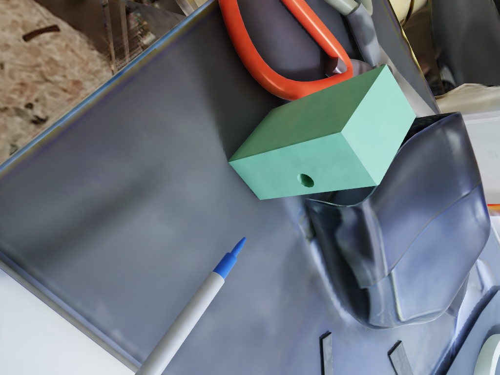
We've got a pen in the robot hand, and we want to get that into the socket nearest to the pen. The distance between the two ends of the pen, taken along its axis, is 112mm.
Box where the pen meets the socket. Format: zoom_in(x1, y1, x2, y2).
zoom_in(160, 140, 350, 330)
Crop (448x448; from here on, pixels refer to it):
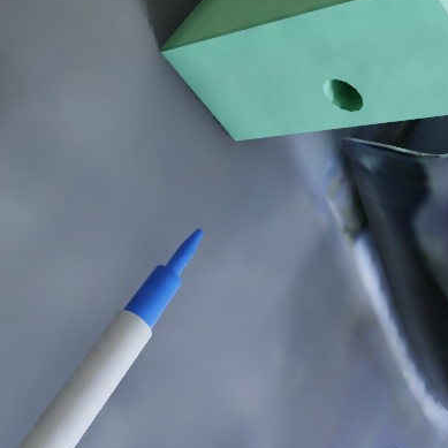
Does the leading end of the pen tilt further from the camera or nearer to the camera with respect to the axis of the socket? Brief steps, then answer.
If it were straight, the pen would be seen about 67° from end-on
It's seen about 58° from end-on
Its tail end leans 67 - 58 = 9° nearer to the camera, so its leading end points further from the camera
Final answer: Further
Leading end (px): (199, 231)
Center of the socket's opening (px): (343, 95)
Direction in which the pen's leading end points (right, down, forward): [0.49, -0.62, 0.62]
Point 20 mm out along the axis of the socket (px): (282, 185)
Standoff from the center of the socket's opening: 33.6 mm
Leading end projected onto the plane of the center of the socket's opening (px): (310, 76)
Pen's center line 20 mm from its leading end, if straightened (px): (121, 342)
